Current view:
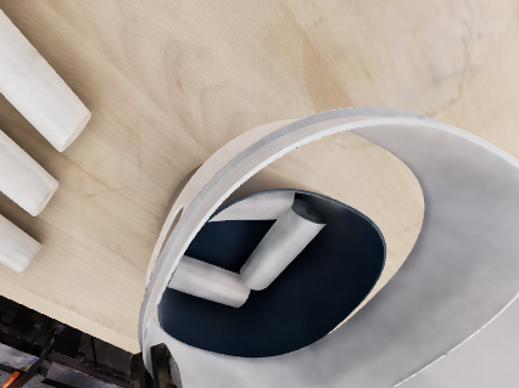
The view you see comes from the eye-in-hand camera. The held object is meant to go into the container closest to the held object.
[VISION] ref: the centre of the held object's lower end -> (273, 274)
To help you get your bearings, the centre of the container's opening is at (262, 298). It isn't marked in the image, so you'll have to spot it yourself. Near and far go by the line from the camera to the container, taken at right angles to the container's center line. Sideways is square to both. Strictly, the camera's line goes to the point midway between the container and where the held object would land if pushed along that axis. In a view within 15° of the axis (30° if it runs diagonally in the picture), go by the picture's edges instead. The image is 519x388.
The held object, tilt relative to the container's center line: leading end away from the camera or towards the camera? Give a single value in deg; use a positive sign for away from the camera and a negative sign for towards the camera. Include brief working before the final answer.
If it were straight, the held object would be seen about 42° from end-on
It's seen about 42° from end-on
Its tail end leans 42 - 42 = 0°
=> 0
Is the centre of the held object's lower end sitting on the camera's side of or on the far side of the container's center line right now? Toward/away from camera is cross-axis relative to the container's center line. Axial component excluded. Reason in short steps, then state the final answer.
Leading end at (273, 274), container at (262, 298)
Gap along the axis ≈ 20.4 mm
Pushed straight in, it lands at (258, 255)
Its miss has a component of 39.7 px towards the camera
Scale that way ≈ 1.23 px/mm
Offset = 39.7 / 1.23 = 32.3 mm
=> Camera's side
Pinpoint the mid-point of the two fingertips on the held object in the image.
(154, 361)
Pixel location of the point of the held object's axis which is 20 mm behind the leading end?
(292, 298)
